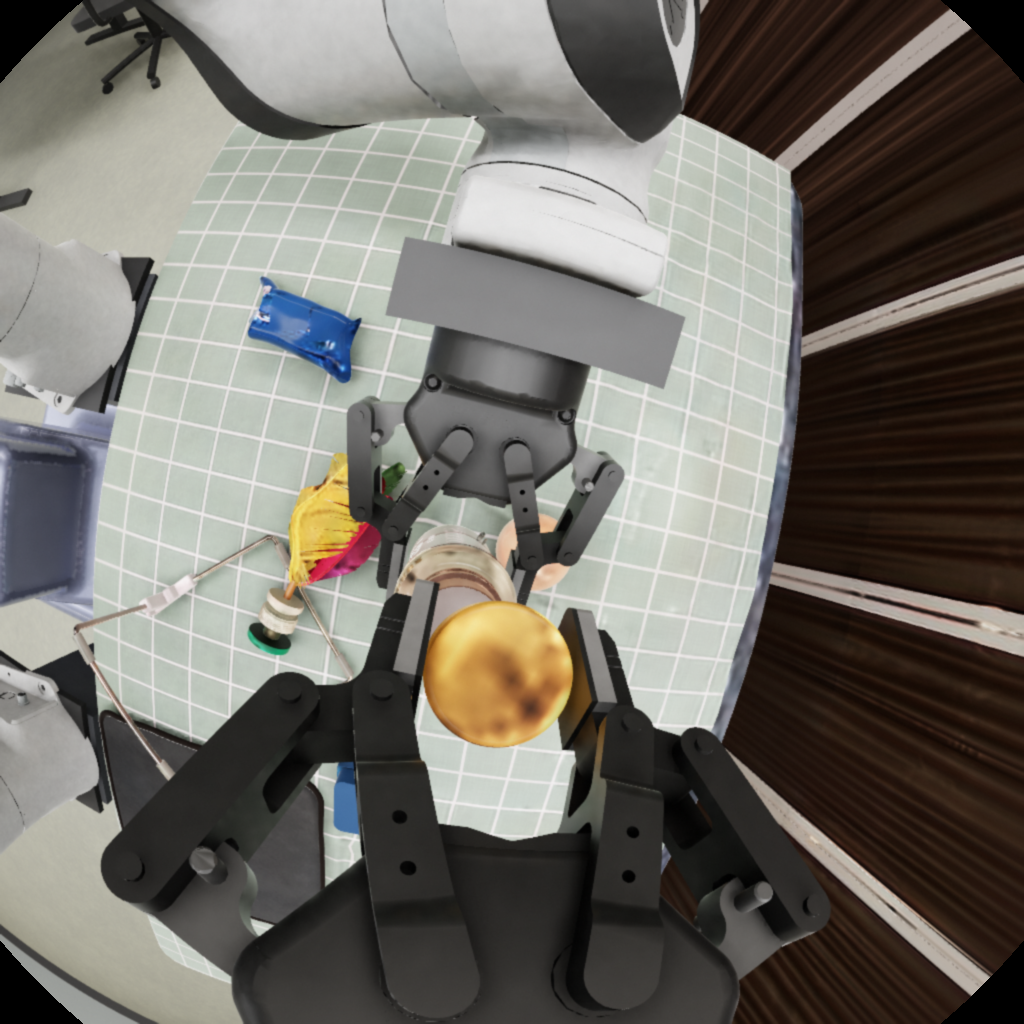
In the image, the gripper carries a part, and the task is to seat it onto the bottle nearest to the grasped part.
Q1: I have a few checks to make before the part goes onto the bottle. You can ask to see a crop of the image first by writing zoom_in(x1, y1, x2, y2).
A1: zoom_in(370, 540, 640, 810)
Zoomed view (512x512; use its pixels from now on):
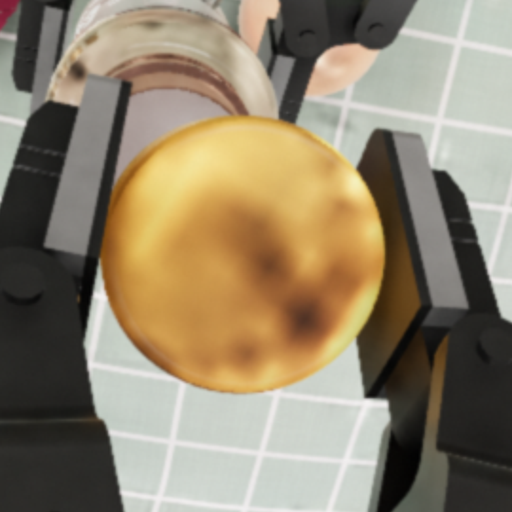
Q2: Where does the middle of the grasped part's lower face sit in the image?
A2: [231, 245]
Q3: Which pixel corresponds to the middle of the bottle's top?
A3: [167, 175]
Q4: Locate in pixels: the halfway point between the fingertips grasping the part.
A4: [243, 172]
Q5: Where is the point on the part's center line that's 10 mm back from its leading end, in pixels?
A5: [240, 253]
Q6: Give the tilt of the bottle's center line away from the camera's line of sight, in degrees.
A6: 17
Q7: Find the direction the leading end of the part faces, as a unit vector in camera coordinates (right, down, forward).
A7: [-0.17, 0.22, 0.96]
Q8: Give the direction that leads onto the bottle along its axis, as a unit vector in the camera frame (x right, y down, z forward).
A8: [-0.14, -0.04, 0.99]
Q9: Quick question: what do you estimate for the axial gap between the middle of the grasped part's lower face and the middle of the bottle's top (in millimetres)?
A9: 34.4
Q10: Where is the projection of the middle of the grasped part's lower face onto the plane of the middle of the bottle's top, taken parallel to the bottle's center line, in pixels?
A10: [213, 179]
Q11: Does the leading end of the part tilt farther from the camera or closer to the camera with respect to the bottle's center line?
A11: farther
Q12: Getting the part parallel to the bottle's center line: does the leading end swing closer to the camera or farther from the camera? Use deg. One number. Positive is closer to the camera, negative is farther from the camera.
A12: 14
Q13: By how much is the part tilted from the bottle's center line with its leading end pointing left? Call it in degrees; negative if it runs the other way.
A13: 4
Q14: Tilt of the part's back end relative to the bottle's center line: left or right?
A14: right
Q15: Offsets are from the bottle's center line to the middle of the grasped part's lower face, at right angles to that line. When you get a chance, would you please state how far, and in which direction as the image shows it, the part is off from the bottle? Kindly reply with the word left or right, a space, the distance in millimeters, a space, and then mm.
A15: right 8.6 mm
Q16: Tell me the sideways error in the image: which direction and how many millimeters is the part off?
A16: Right, 8.6 mm
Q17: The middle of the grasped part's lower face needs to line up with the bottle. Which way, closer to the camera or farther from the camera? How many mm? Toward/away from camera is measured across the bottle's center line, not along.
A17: 2.2 mm closer
